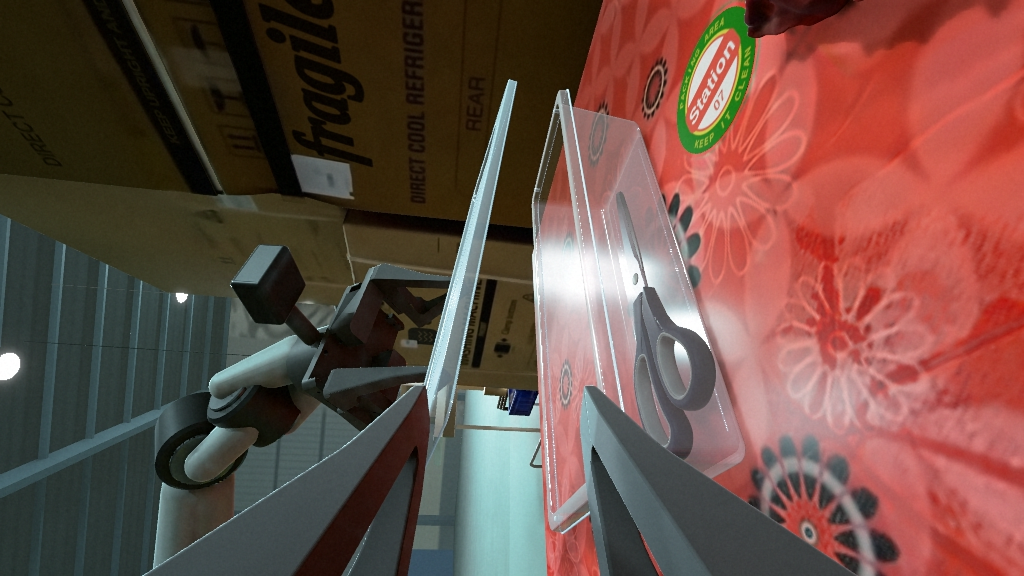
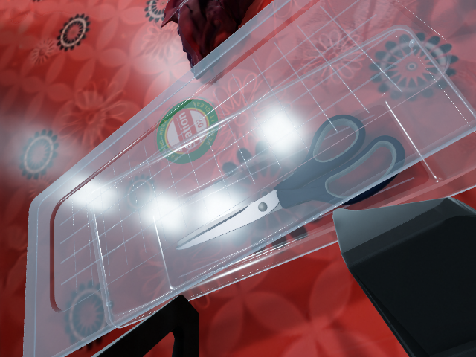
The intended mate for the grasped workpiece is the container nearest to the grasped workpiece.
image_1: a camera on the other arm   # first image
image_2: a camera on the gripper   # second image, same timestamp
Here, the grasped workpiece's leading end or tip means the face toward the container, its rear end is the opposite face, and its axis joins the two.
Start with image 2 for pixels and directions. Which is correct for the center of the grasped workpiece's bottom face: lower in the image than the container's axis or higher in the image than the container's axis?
Lower
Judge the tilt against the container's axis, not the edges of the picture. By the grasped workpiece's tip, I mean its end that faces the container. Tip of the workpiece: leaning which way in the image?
Right
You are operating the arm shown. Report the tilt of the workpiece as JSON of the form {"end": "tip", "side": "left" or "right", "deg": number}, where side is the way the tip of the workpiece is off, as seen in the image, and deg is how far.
{"end": "tip", "side": "right", "deg": 10}
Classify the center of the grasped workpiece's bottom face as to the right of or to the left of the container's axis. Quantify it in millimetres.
Left, 12 mm
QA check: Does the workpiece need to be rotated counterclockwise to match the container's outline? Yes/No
No
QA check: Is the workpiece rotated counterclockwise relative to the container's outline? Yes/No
Yes
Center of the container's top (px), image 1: (554, 276)
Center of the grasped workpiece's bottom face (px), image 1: (472, 253)
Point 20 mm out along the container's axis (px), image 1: (524, 274)
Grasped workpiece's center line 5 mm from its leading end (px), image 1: (464, 251)
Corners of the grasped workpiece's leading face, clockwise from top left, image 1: (518, 78), (449, 417), (403, 516), (479, 197)
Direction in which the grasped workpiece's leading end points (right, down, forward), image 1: [0.95, 0.27, 0.16]
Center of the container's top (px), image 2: (248, 182)
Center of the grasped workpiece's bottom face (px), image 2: (196, 164)
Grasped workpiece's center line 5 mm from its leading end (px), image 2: (190, 160)
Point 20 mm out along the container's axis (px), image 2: (238, 175)
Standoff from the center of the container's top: 55 mm
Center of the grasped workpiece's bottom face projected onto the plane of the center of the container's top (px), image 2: (232, 186)
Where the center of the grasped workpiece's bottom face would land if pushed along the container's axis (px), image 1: (554, 261)
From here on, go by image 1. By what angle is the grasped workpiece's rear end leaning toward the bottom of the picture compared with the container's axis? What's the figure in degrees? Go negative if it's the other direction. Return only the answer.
-11
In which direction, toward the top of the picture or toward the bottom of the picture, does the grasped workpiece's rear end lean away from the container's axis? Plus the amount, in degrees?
Up, 11 deg
